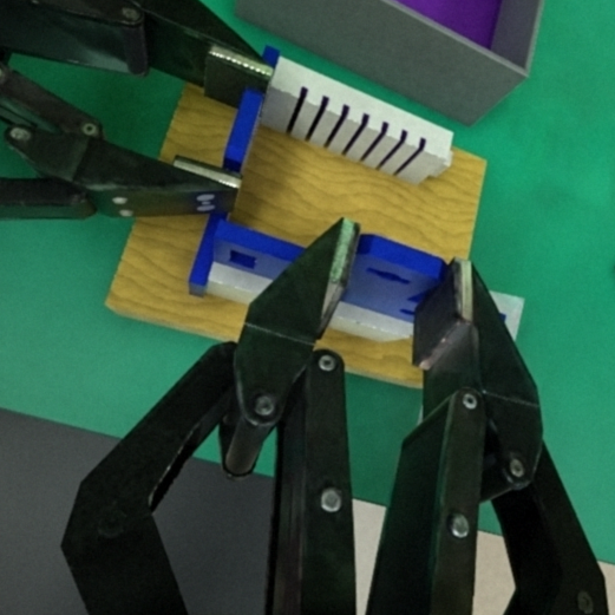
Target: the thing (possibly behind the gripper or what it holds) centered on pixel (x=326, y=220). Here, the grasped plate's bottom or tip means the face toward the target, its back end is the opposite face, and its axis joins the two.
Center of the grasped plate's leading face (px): [347, 295]
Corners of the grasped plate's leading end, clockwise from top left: [218, 246], [463, 324], [460, 338], [213, 262]
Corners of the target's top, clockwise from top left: [200, 38], [487, 160], [443, 391], [102, 305]
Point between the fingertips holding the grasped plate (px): [390, 271]
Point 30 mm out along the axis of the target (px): [343, 201]
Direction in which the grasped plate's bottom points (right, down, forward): [-0.32, 0.18, 0.93]
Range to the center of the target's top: 24.2 cm
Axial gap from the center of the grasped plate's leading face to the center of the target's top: 37.2 mm
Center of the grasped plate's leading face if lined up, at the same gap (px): [348, 195]
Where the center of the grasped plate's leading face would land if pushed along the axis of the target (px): [324, 306]
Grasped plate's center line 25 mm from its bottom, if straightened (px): [367, 285]
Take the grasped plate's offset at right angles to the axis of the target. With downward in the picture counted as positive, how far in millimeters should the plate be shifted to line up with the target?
-40.0 mm
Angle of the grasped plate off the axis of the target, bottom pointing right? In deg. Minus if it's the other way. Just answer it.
2
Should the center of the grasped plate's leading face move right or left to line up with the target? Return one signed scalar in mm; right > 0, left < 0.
0.0
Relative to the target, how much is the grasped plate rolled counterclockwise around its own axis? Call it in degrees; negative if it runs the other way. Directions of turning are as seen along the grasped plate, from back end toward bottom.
-1
